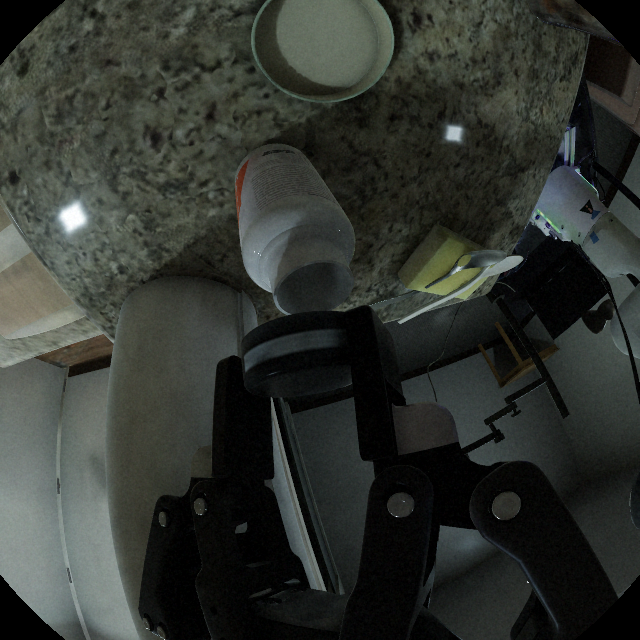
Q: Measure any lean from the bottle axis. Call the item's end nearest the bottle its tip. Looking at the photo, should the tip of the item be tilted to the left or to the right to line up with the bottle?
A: To the left.

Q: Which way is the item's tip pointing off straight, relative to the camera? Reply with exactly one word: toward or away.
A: toward

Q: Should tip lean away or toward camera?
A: away

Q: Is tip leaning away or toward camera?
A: toward

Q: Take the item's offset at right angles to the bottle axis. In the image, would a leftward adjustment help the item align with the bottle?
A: No

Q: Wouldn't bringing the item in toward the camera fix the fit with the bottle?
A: No
